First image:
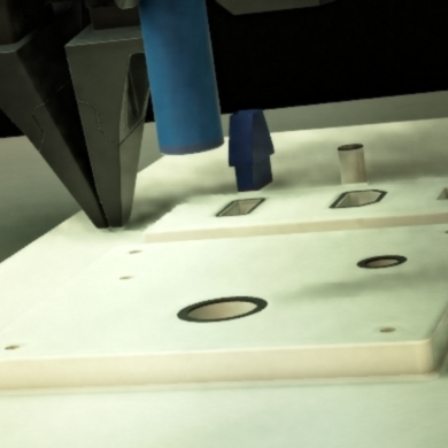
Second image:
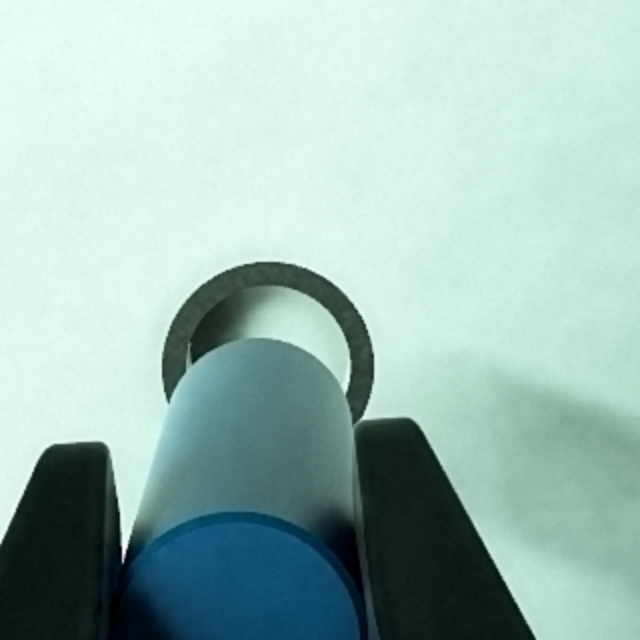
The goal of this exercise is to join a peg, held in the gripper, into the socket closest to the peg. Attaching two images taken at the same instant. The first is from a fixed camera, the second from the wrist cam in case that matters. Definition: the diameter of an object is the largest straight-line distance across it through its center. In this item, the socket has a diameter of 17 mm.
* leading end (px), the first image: [192, 148]
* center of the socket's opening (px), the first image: [222, 309]
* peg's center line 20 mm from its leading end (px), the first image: [180, 66]
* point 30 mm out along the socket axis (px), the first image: [205, 187]
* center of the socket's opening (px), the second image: [268, 367]
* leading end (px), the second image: [258, 430]
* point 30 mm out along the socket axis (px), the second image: [260, 448]
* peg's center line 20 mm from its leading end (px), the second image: [251, 500]
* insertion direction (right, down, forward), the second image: [-0.02, -0.02, 1.00]
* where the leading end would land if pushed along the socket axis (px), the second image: [269, 327]
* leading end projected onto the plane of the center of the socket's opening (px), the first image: [213, 306]

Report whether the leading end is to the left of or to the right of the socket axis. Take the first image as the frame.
left

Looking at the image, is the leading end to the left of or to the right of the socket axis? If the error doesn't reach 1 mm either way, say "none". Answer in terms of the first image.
left

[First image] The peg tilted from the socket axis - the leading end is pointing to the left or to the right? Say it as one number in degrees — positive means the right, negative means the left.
0

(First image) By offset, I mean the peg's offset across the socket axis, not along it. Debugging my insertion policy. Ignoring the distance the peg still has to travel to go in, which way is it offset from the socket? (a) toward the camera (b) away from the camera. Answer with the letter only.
b

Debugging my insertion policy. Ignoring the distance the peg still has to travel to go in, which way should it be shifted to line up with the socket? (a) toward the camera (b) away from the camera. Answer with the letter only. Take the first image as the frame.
a

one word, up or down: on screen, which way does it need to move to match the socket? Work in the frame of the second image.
down

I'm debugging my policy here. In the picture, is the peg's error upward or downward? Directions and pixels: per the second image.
Upward
